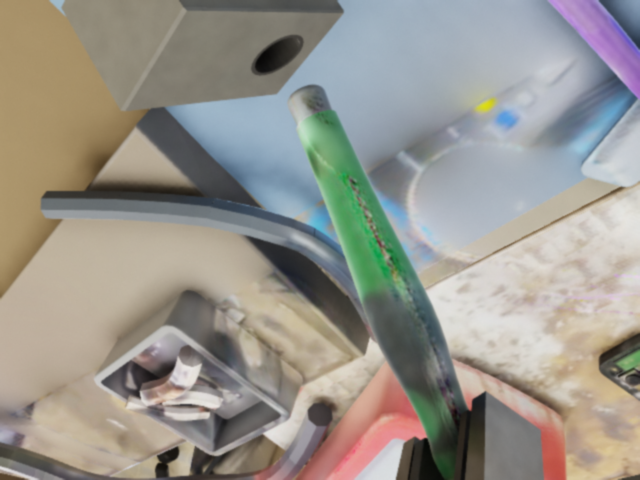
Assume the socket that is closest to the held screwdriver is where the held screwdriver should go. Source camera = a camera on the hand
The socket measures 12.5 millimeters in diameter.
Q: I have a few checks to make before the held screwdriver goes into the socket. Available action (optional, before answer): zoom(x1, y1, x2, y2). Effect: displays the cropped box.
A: zoom(180, 0, 460, 280)
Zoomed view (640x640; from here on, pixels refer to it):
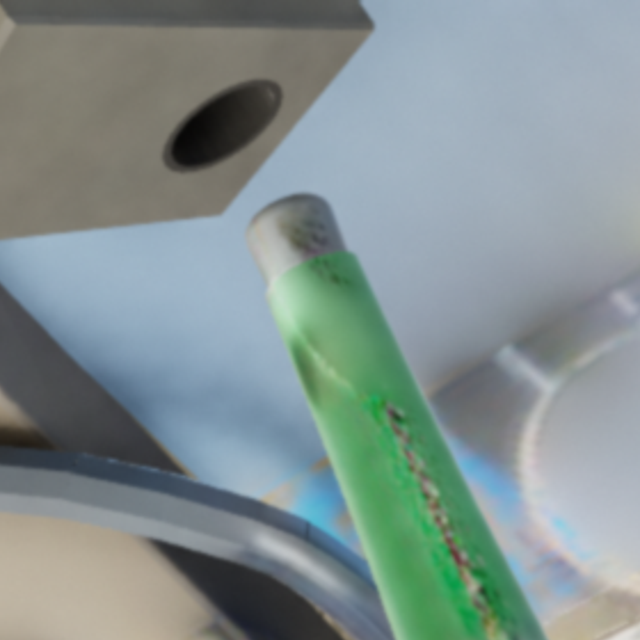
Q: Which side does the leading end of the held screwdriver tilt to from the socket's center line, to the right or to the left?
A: right
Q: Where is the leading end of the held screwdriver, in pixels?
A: [282, 211]
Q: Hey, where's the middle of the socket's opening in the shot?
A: [223, 127]
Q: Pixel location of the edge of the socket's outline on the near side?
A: [208, 104]
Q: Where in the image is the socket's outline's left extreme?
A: [173, 160]
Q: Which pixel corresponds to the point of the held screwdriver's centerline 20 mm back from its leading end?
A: [357, 380]
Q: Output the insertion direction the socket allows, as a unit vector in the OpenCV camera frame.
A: [-0.52, -0.84, 0.19]
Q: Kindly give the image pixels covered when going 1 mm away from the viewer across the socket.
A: 4.2
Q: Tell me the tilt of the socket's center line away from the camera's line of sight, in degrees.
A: 65
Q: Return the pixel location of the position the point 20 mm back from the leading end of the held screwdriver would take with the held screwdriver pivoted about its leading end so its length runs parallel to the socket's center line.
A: [382, 366]
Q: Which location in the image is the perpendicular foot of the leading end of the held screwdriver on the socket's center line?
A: [278, 213]
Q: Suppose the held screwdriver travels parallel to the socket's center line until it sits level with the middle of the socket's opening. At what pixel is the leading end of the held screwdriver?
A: [227, 125]
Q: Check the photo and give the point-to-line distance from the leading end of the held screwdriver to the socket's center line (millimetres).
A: 0.5
